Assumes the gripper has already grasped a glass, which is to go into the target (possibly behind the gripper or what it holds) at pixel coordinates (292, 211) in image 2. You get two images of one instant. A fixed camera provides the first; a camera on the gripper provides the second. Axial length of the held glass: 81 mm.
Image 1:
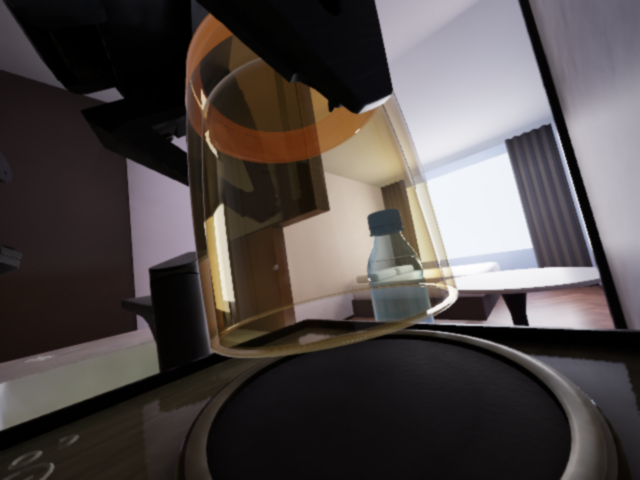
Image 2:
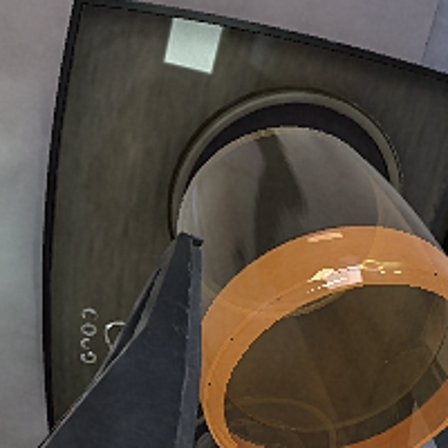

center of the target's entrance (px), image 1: [364, 376]
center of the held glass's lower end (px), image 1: [332, 310]
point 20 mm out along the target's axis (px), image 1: [352, 306]
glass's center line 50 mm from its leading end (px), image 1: [301, 164]
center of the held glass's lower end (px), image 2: [283, 229]
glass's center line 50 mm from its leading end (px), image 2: [320, 313]
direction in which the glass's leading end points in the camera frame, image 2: [-0.26, -0.43, 0.86]
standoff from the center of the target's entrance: 19 mm
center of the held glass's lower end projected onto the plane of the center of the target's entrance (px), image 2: [272, 209]
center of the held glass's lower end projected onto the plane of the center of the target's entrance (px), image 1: [342, 372]
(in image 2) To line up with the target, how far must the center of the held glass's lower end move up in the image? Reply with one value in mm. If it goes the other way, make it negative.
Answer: -2
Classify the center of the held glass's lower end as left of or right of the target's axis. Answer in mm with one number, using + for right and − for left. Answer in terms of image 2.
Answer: -8
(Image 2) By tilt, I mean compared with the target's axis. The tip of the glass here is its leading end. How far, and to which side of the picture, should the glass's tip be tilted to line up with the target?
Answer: 2.9° to the left
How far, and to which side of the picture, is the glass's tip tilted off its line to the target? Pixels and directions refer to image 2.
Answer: 2.9° to the right
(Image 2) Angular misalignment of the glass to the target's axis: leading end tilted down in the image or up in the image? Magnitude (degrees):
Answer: up, 1.0 degrees
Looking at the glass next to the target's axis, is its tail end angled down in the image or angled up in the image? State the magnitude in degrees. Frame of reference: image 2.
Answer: down, 1.0 degrees
